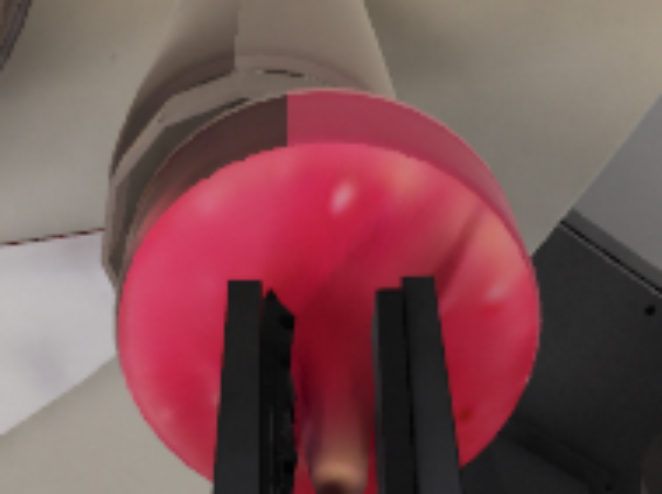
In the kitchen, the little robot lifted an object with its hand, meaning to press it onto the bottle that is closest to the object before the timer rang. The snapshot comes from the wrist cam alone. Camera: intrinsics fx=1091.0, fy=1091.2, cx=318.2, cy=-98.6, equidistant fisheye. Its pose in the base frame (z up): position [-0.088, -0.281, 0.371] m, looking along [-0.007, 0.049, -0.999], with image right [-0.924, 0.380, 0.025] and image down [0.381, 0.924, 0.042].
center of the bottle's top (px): (261, 247)
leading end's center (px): (323, 280)
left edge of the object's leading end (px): (124, 276)
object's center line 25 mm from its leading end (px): (328, 351)
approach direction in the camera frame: [-0.02, -0.04, 1.00]
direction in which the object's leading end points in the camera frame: [-0.02, -0.05, 1.00]
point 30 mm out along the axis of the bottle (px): (256, 320)
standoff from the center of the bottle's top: 17 mm
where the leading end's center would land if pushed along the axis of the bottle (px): (320, 242)

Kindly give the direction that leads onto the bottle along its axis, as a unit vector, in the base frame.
[0.00, 0.00, -1.00]

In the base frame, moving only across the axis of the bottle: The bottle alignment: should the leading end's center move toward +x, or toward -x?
+x

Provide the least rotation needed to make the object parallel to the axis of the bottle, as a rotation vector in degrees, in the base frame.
[0, 0, 0]

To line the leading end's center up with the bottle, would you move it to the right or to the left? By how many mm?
10 mm left

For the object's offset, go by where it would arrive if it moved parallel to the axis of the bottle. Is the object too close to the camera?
Yes.

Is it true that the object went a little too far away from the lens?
No

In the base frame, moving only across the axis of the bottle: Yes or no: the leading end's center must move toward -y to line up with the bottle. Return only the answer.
yes

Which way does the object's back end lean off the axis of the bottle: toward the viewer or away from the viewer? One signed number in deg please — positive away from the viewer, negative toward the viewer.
0
